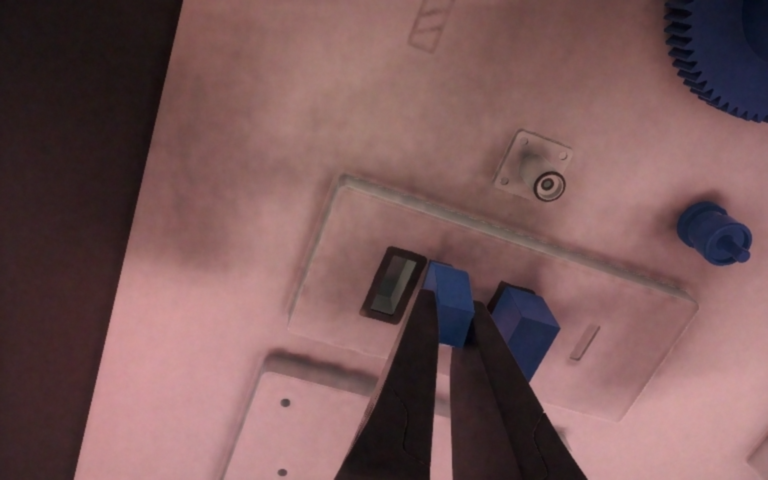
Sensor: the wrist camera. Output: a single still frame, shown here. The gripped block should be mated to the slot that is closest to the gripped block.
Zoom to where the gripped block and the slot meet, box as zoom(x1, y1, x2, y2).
zoom(360, 260, 550, 450)
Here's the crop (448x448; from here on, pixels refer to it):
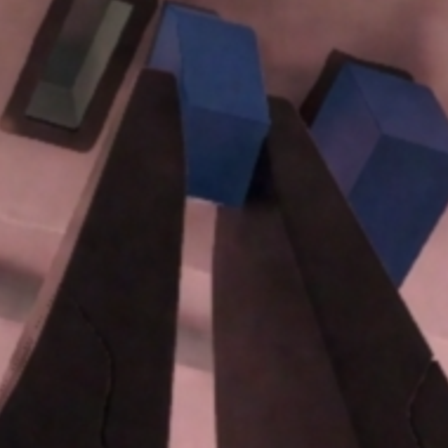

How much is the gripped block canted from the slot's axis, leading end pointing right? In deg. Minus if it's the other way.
-5

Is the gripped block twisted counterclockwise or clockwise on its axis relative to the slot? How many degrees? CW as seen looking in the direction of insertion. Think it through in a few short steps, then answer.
Across its leading end, its midline runs from [142, 69] to [194, 81]
Matched to the slot, that would run from [143, 67] to [193, 83]
So it's rolled about 5° counterclockwise
Answer: counterclockwise, 5 deg

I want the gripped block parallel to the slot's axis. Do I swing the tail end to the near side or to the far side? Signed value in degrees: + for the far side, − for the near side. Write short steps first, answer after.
If it were straight, the gripped block would be seen about 32° from end-on
It's seen about 22° from end-on
Its tail end leans 32 - 22 = 10° to the near side, so its leading end points to the far side
Answer: 10

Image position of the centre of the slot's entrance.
[78, 62]

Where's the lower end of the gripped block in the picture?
[168, 75]

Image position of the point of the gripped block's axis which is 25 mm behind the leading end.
[213, 154]

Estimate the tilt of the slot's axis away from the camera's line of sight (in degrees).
30 deg

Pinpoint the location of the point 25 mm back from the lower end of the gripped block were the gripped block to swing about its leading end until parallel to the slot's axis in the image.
[200, 197]

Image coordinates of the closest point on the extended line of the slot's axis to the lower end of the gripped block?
[81, 80]

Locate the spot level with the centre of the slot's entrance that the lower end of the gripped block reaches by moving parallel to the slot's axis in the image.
[164, 57]
